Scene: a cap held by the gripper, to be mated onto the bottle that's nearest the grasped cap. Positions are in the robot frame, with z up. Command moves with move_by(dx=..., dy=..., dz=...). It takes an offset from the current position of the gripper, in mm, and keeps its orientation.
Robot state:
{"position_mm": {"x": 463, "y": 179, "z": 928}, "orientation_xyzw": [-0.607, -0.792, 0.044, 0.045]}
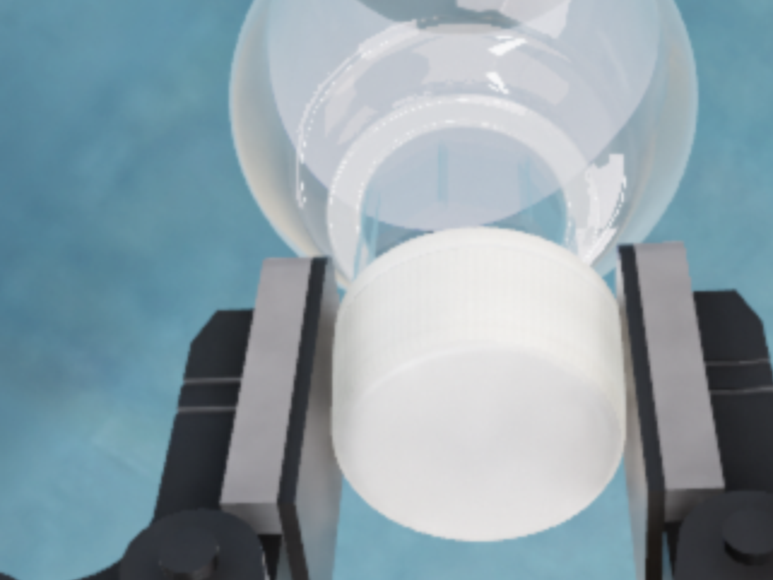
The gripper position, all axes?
{"x": 463, "y": 179, "z": 928}
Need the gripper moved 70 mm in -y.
move_by(dx=0, dy=-70, dz=0)
